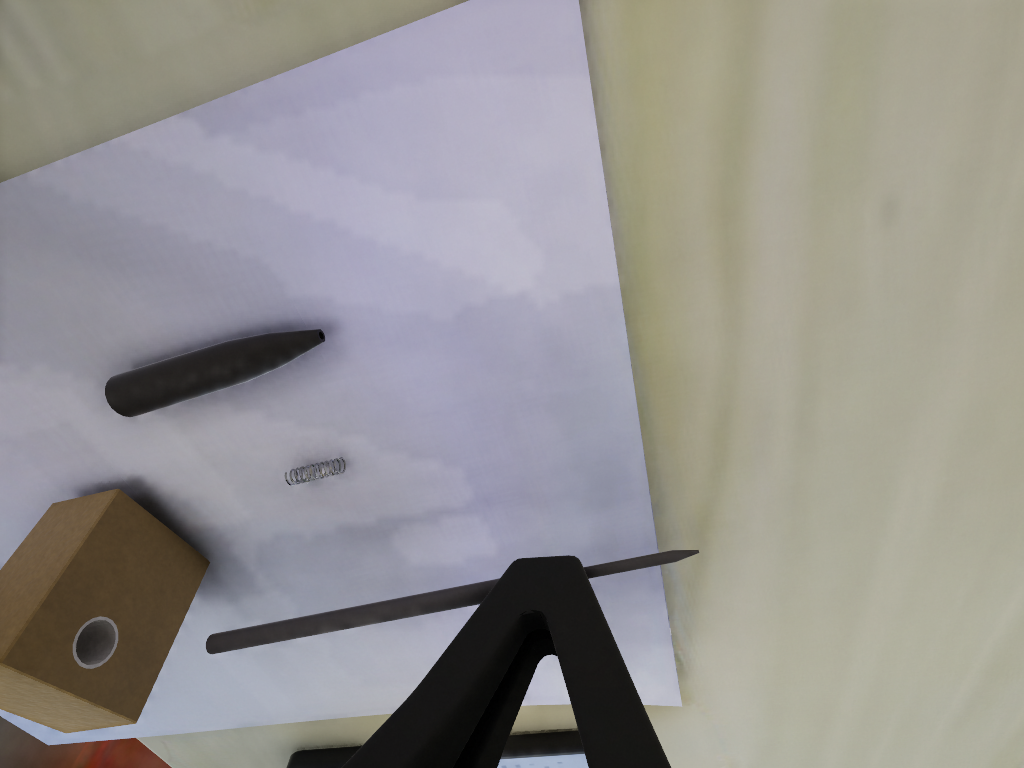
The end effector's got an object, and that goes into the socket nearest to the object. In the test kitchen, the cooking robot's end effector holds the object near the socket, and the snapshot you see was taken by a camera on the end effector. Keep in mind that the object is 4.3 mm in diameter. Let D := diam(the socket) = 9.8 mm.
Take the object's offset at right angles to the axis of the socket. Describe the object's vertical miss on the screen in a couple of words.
Too far down

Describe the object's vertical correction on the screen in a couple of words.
Move it up

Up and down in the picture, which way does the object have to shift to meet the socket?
Up

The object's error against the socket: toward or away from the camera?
Away
